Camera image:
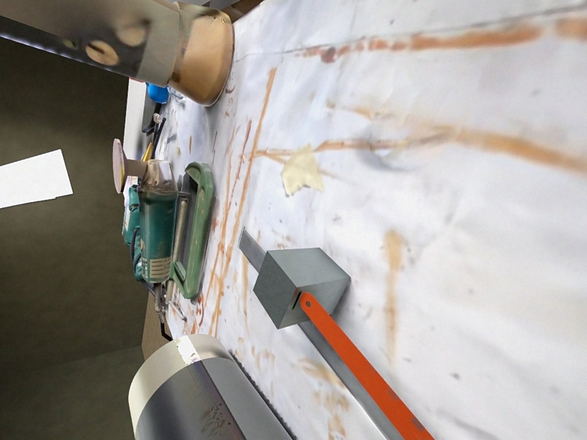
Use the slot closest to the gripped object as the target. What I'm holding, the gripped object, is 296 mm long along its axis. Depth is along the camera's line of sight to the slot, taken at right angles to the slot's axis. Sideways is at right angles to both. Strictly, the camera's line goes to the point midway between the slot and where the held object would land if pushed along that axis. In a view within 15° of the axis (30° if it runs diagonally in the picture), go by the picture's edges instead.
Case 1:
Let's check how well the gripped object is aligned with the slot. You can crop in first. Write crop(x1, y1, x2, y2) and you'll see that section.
crop(260, 230, 380, 350)
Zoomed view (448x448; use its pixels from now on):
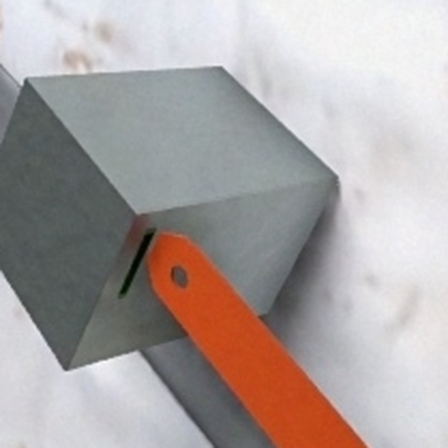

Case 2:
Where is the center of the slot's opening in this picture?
(136, 264)

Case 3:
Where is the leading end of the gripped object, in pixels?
(155, 245)

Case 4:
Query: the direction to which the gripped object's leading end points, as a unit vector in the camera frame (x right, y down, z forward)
[-0.57, -0.55, 0.61]

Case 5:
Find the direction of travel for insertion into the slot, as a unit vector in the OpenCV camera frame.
[-0.54, -0.50, 0.68]

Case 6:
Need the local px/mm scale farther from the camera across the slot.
3.0

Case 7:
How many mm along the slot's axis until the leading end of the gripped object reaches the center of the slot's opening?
1.6 mm

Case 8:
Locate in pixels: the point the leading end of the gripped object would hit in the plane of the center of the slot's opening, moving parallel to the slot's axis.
(150, 238)

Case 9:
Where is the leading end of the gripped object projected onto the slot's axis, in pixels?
(141, 271)

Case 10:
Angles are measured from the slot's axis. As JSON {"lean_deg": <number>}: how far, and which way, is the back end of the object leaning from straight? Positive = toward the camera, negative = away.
{"lean_deg": -5}

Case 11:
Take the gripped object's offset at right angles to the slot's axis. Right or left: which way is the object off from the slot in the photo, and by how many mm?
Right, 4.4 mm

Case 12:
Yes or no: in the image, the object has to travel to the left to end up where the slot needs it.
Yes

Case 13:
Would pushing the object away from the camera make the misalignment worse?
No

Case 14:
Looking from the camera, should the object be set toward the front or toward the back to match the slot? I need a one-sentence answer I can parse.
It should be set toward the back.
